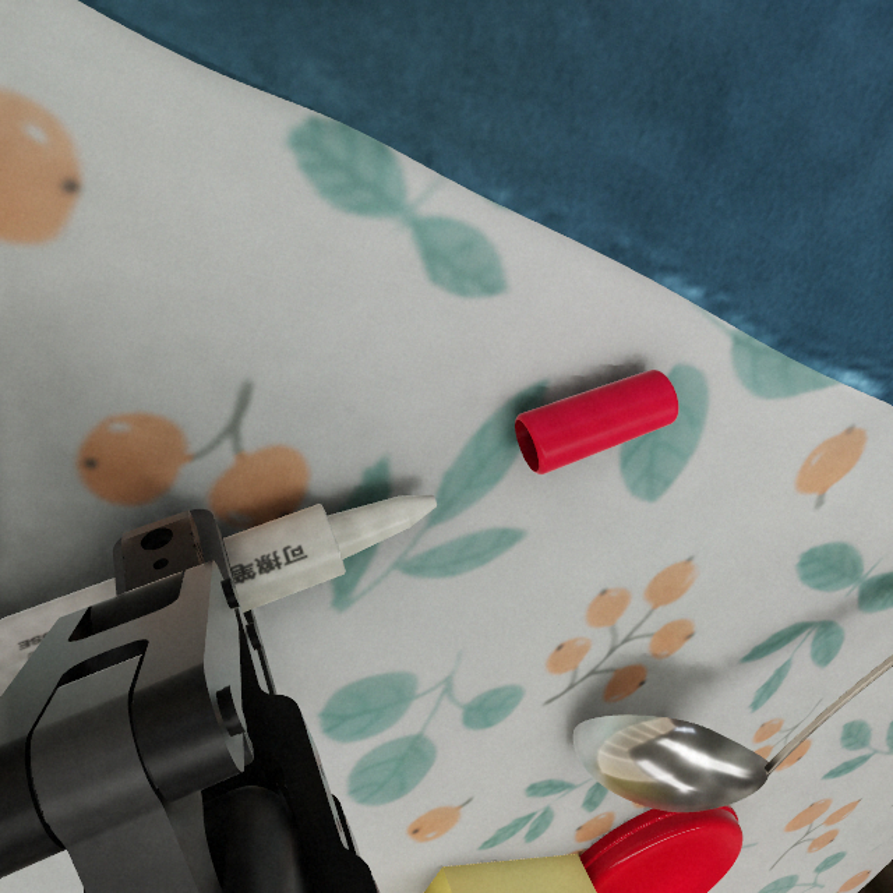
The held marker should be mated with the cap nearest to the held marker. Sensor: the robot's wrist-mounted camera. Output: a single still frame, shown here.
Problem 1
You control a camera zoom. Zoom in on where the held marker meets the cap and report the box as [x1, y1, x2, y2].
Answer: [310, 360, 580, 630]
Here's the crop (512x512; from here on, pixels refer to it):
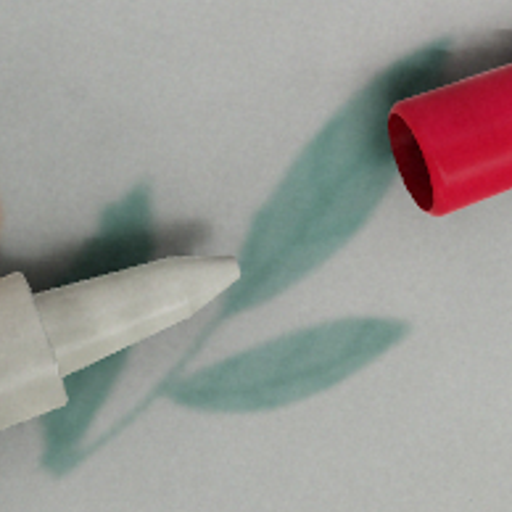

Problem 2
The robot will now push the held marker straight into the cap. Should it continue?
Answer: No. Swing the held marker's back end 3° away from the camera, pivoting on its leading end. Shift the held marker 4.7 mm up in the image and 6.7 mm towards the camera. Then push it straight in.
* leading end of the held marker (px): (236, 265)
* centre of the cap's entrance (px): (410, 162)
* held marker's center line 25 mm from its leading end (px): (52, 334)
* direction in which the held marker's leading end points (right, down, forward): [0.92, -0.33, 0.22]
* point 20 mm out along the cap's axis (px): (264, 215)
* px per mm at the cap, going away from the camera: 2.2
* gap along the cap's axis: 24.5 mm
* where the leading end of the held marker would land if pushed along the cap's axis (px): (410, 201)
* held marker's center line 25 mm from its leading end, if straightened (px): (51, 334)
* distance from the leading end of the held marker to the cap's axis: 8.2 mm
